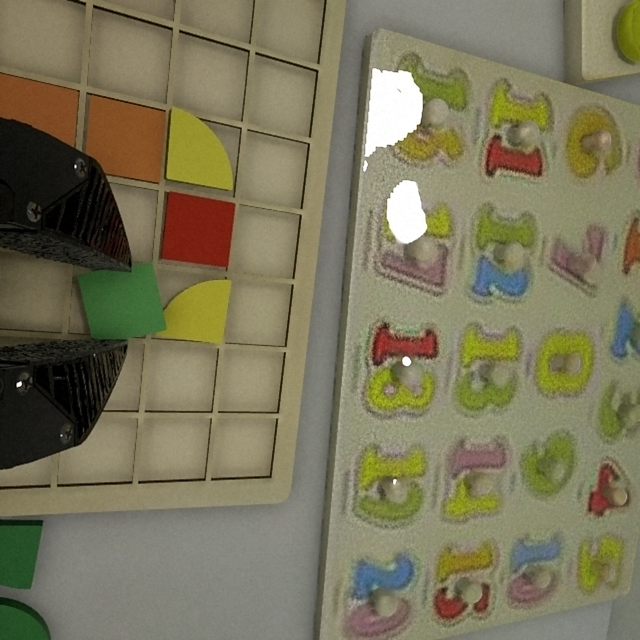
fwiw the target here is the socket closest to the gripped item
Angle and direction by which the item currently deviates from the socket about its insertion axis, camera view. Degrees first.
17° counterclockwise
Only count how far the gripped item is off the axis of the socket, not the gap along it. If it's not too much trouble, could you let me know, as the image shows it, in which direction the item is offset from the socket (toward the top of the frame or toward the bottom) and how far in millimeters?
Toward the bottom of the frame, 0.8 mm
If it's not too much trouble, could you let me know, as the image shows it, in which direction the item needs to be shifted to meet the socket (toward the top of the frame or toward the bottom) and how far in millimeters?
Toward the top of the frame, 0.8 mm
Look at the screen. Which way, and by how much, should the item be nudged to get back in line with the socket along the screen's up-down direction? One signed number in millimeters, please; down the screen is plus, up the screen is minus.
-0.8 mm
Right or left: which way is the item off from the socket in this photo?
It's off to the right.
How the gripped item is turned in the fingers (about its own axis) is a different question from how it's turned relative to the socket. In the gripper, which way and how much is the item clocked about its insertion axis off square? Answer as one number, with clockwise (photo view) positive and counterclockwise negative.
-15°
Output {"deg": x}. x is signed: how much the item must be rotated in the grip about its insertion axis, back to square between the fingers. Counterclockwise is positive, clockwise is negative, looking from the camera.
{"deg": -15}
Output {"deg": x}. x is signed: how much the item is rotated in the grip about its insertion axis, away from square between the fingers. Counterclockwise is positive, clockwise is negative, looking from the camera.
{"deg": 15}
